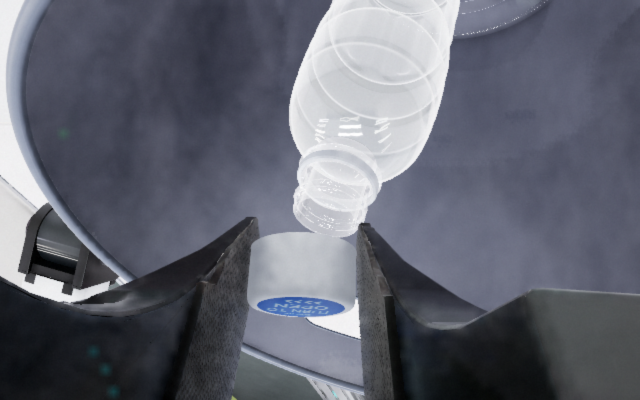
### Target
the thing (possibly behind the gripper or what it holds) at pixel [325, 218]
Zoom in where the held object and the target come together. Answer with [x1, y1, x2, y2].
[130, 70, 460, 400]
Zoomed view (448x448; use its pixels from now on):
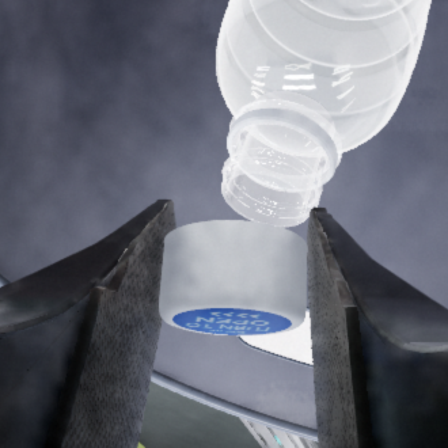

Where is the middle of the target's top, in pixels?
(265, 201)

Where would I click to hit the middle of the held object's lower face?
(235, 246)

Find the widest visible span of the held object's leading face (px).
144

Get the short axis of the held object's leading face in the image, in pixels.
48

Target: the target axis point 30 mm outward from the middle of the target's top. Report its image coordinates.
(232, 301)

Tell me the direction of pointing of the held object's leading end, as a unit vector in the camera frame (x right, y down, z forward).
[0.03, -0.90, 0.44]

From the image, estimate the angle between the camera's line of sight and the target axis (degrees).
56

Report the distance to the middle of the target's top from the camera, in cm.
16.4 cm

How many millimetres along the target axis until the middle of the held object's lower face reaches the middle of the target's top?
25.6 mm

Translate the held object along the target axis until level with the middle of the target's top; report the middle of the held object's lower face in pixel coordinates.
(266, 158)

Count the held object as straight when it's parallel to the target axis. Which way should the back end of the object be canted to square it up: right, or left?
It should be canted left.

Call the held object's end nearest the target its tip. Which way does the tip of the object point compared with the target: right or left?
Left

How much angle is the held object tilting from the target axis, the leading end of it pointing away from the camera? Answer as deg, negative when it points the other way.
-9

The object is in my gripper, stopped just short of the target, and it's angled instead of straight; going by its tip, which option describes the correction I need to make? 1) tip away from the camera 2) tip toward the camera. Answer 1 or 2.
1

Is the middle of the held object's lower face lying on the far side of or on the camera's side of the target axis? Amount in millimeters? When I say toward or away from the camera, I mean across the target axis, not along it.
17.7 mm to the camera's side

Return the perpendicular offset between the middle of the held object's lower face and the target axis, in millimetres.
18.0
